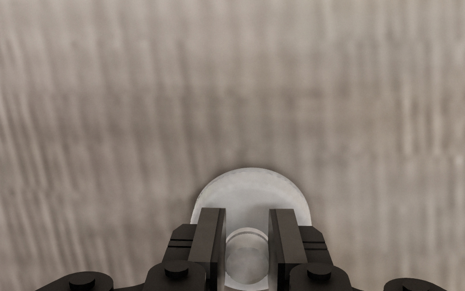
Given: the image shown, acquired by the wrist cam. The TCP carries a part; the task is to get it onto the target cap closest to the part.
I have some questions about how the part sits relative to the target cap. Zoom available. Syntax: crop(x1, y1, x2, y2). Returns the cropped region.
crop(150, 71, 370, 291)
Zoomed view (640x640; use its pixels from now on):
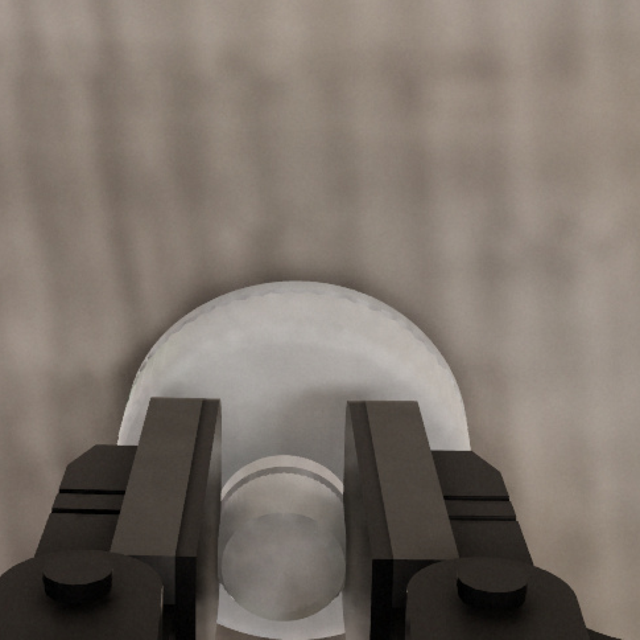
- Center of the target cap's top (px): (291, 492)
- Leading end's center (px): (284, 517)
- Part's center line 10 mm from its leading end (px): (282, 566)
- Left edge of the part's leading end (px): (215, 513)
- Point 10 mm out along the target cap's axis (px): (289, 541)
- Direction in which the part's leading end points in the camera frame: [0.04, -0.30, 0.95]
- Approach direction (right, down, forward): [0.05, -0.32, 0.94]
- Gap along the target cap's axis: 5.5 mm
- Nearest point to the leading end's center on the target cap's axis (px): (290, 518)
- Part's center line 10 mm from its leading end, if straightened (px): (281, 568)
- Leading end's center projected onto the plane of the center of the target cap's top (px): (285, 490)
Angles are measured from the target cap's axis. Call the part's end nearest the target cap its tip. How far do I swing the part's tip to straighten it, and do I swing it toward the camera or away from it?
2°, toward the camera
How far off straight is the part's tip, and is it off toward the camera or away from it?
2°, away from the camera
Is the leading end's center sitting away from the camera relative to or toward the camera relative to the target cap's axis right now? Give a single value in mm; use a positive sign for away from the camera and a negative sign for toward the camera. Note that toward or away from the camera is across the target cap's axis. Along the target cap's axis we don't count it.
-0.1
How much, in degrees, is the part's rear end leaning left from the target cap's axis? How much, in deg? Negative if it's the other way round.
-1
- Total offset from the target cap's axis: 0.6 mm
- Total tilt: 2 degrees
